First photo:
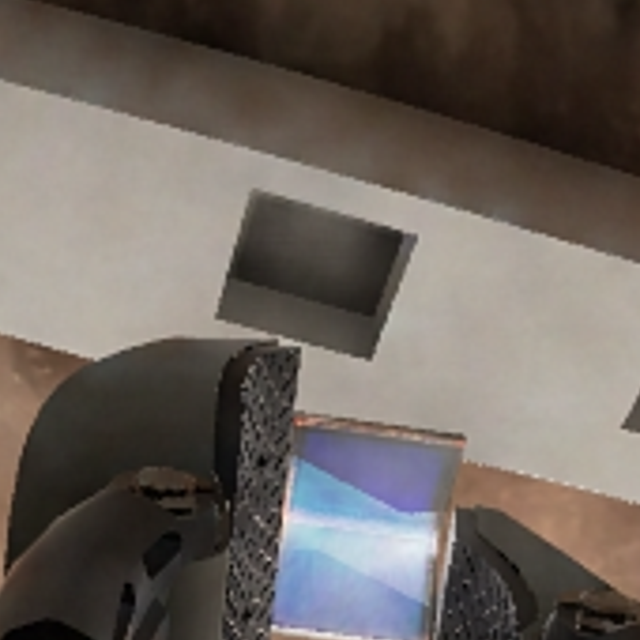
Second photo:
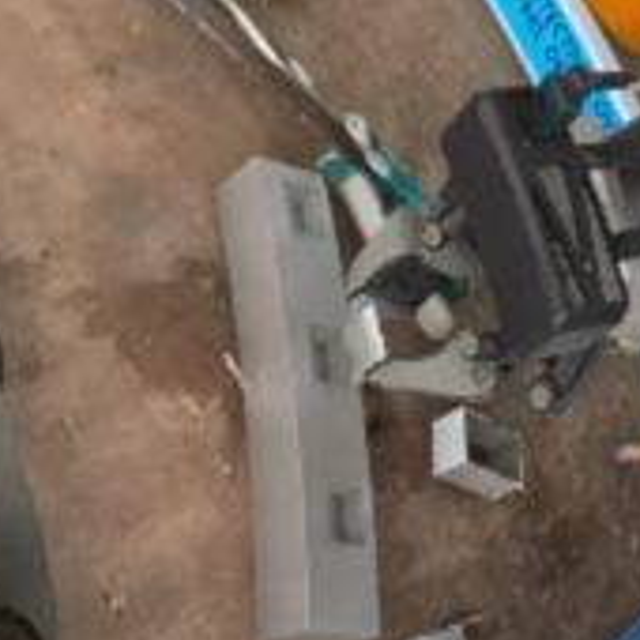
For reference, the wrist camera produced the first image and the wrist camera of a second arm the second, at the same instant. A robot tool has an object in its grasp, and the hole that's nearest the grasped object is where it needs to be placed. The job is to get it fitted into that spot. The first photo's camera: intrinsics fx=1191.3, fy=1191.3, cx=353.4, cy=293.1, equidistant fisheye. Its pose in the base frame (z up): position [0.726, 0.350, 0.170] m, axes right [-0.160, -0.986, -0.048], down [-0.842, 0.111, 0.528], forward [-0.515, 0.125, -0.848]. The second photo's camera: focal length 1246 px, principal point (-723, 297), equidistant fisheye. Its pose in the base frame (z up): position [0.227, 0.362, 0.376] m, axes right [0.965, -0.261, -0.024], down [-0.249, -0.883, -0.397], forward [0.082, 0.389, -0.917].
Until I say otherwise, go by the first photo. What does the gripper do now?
Tilt the object's rear end 3.9° toward the viewer, pivoting on its leading end. Roll it 8.4° clockwise, as seen from its rear end. Shift the object 10 mm to the left and 12 mm toward the viewer. Then slide it straight in.

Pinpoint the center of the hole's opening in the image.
(313, 278)

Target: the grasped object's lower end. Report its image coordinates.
(368, 478)

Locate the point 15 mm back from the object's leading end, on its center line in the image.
(362, 567)

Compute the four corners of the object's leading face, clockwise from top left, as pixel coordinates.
(294, 410), (465, 434), (436, 540), (278, 518)

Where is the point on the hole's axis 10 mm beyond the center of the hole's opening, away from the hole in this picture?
(307, 316)

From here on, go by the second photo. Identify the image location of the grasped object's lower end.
(362, 353)

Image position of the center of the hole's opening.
(329, 354)

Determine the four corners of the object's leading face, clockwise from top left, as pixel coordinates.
(338, 326), (372, 326), (386, 379), (351, 381)

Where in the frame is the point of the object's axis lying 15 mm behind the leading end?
(386, 337)

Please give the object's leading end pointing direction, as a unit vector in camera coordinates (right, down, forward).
[0.09, 0.40, 0.91]

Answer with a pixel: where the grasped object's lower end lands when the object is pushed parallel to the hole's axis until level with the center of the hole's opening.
(317, 380)

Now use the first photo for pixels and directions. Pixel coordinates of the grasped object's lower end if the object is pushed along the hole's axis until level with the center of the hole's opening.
(376, 353)
